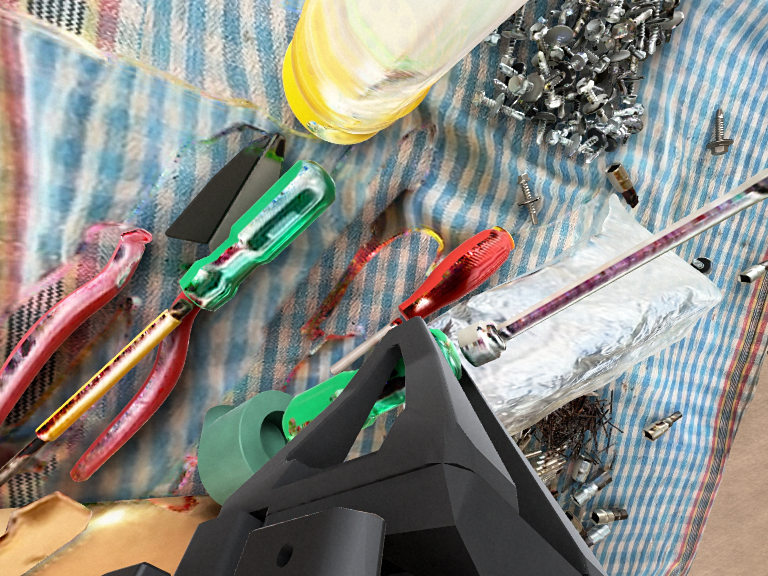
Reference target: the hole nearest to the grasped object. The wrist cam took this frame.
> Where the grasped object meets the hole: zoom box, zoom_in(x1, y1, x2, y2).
zoom_in(210, 310, 440, 540)
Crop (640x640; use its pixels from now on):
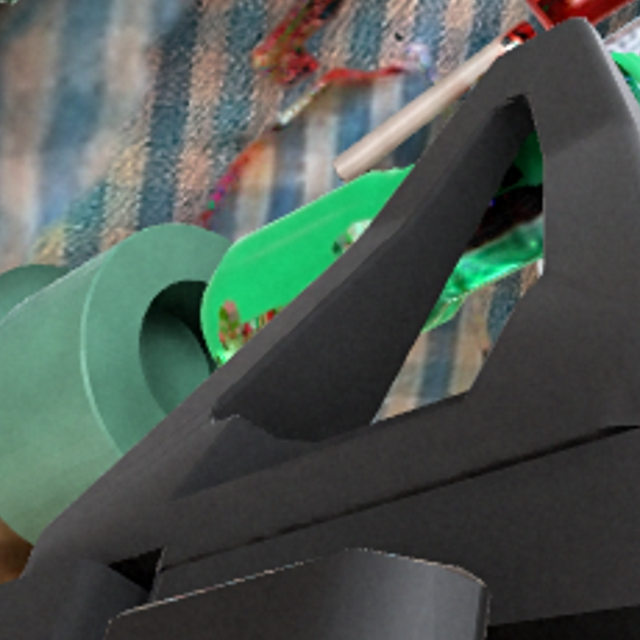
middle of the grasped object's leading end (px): [245, 329]
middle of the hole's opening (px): [202, 354]
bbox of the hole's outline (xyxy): [139, 279, 260, 434]
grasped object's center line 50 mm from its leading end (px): [492, 198]
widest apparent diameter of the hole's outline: 157 px
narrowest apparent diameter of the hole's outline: 117 px
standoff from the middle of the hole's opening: 16 mm
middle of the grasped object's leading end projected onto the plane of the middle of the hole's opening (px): [176, 364]
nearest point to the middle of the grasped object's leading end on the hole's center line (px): [269, 319]
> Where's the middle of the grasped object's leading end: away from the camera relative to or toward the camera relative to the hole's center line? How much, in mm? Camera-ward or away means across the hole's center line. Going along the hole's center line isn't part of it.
toward, 6 mm
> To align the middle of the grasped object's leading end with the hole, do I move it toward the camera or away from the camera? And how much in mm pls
away, 6 mm
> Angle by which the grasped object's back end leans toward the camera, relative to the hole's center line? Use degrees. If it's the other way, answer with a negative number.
1
